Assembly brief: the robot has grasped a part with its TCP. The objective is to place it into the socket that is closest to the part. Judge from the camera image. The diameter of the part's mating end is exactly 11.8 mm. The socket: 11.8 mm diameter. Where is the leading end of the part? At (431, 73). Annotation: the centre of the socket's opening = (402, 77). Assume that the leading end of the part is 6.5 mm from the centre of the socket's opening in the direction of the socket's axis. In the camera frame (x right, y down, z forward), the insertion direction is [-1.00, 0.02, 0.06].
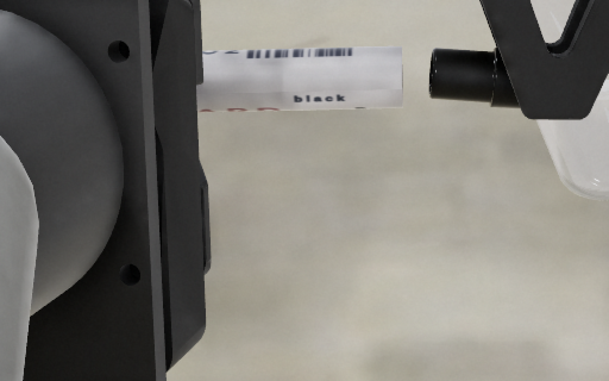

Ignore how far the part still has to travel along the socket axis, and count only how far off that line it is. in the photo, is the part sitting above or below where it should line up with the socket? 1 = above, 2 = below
1

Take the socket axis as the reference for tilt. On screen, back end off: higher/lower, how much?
Lower, 5°

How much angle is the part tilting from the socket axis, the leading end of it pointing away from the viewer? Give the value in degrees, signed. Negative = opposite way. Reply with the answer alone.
-3

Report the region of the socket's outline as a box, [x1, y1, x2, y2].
[402, 50, 403, 103]

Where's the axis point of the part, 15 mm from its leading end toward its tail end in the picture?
(496, 77)

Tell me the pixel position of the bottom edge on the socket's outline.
(403, 103)

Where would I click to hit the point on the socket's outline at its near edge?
(402, 77)

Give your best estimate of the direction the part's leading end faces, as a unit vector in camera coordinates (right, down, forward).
[-1.00, -0.07, 0.00]

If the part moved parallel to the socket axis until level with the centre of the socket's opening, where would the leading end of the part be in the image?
(402, 73)
